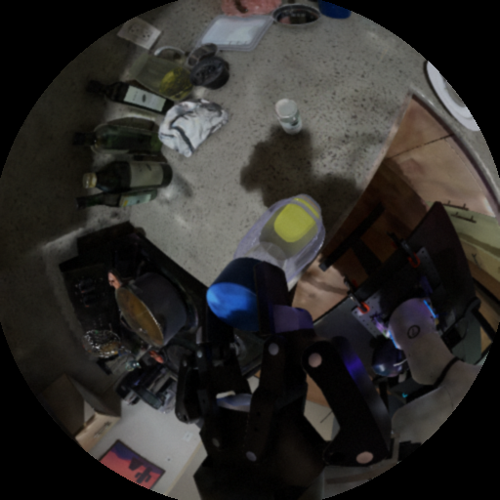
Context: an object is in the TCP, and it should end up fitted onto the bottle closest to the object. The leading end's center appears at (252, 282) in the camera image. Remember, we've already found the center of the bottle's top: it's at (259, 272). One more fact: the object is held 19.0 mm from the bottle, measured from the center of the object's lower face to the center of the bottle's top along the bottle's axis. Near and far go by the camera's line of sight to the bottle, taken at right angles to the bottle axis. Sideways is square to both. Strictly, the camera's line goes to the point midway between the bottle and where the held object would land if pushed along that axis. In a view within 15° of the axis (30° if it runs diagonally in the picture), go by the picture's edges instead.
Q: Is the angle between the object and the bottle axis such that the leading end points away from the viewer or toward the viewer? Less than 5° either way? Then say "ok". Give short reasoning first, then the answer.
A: If it were straight, the object would be seen about 35° from end-on
It's seen about 45° from end-on
Its tail end leans 45 - 35 = 10° away from the viewer, so its leading end points toward the viewer
Answer: Toward

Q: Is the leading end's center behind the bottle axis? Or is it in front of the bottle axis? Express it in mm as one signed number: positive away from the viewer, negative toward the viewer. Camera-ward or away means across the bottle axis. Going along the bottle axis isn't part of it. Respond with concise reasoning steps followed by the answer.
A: Leading end at (252, 282), bottle at (259, 272)
Gap along the axis ≈ 19.0 mm
Pushed straight on, it lands at (260, 270)
Its miss has a component of 2.6 px toward the viewer
Scale that way ≈ 1.11 px/mm
Offset = 2.6 / 1.11 = 2.3 mm
Answer: -2.3

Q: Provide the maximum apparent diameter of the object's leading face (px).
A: 61 px

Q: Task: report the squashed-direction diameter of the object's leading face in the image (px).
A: 43 px

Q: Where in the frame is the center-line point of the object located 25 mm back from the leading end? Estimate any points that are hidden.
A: (238, 308)

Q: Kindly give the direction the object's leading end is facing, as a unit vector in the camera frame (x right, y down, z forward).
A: [0.35, -0.49, 0.80]

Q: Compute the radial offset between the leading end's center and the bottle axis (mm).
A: 2.4 mm
